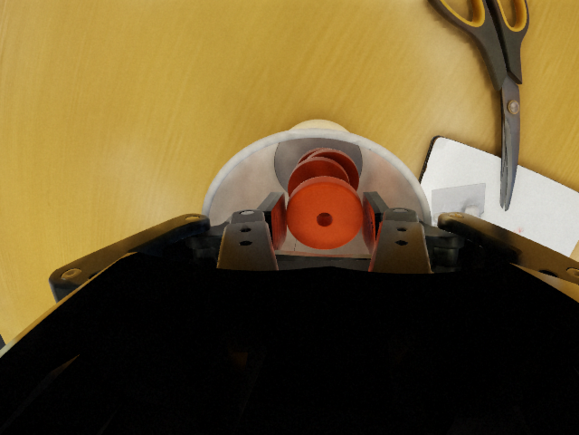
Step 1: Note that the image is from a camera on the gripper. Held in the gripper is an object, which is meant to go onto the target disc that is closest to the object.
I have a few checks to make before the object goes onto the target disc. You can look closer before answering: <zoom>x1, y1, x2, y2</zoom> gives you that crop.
<zoom>240, 130, 390, 280</zoom>
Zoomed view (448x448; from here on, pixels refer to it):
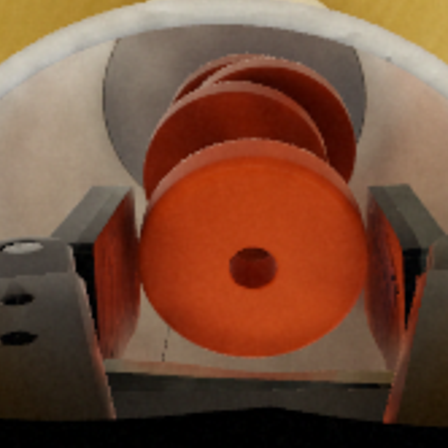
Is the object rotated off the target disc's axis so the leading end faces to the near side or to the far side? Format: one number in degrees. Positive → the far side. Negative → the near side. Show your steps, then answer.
If it were straight, the object would be seen about 26° from end-on
It's seen about 30° from end-on
Its back end leans 30 - 26 = 4° to the far side, so its leading end points to the near side
Answer: -4
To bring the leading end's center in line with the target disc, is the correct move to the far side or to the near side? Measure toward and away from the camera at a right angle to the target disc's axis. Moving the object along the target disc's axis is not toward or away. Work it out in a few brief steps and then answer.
Leading end at [252, 237], target disc at [236, 184]
Gap along the axis ≈ 27.7 mm
Pushed straight on, it lands at [252, 175]
Its miss has a component of 9.4 px to the near side
Scale that way ≈ 4.68 px/mm
Offset = 9.4 / 4.68 = 2.0 mm
Answer: Far side
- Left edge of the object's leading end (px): [142, 236]
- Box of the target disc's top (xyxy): [144, 95, 329, 266]
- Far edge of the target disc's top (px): [236, 267]
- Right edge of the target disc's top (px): [330, 185]
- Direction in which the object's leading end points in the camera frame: [0.09, -0.52, 0.85]
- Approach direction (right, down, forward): [0.10, -0.47, 0.88]
